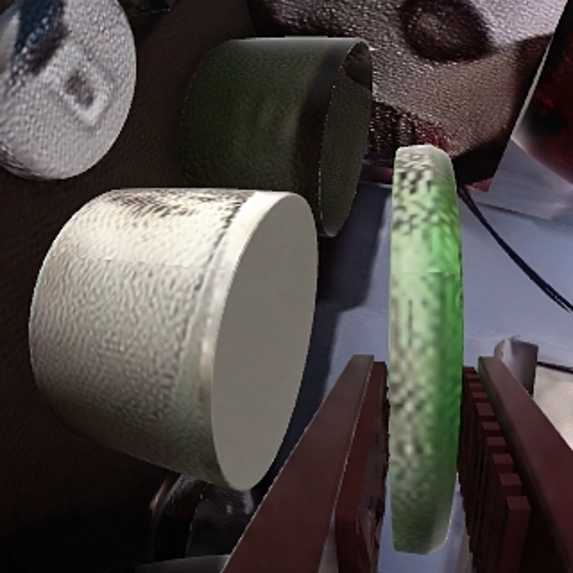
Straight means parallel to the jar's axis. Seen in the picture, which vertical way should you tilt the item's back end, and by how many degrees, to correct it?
Down, 10°
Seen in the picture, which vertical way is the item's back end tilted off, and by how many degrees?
Up, 10°
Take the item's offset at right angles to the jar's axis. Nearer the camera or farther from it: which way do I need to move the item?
Farther from it.
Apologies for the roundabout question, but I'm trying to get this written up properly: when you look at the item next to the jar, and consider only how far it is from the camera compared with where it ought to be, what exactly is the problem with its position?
It's too close to the camera
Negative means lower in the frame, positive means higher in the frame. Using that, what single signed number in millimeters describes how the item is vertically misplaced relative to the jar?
+5.7 mm
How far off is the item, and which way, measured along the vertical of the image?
5.7 mm toward the top
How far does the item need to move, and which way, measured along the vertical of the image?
5.7 mm toward the bottom
